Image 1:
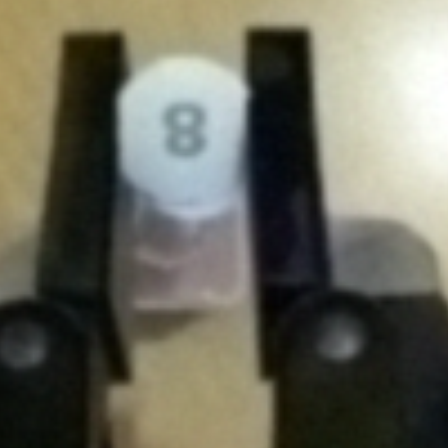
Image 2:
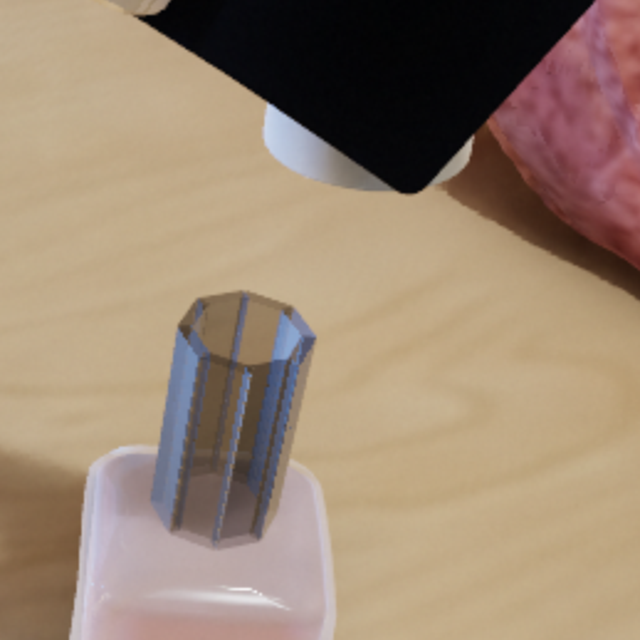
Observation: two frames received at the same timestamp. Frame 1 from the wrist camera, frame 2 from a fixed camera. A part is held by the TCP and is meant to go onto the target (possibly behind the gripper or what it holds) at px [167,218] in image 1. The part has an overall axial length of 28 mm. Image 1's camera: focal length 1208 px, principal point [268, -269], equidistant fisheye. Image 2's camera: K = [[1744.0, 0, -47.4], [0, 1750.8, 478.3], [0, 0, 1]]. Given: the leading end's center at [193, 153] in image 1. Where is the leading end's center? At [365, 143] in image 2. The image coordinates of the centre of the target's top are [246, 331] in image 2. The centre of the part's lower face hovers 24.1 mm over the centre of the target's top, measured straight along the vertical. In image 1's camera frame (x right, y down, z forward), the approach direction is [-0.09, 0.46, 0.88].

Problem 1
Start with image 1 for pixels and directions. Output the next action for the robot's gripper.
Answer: Swing the part's top 4° right and 2° up in the image, pivoting on its leading end. Move the part 3.2 mm left and 7.0 mm down in the image. Then slide it straight on.
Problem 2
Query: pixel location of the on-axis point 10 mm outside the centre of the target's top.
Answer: [167, 212]
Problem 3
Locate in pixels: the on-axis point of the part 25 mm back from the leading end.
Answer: [185, 132]
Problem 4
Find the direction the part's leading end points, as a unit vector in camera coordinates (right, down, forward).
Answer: [-0.02, 0.43, 0.90]
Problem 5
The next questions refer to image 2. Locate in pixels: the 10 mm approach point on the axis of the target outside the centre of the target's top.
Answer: [261, 246]
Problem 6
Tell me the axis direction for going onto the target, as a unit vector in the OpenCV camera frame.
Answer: [-0.03, 0.74, 0.67]
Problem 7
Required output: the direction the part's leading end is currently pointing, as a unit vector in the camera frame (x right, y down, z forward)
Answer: [0.00, 0.78, 0.62]
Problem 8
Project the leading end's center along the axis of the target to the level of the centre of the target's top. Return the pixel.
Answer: [318, 359]
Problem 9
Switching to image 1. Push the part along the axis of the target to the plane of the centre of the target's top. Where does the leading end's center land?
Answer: [189, 173]
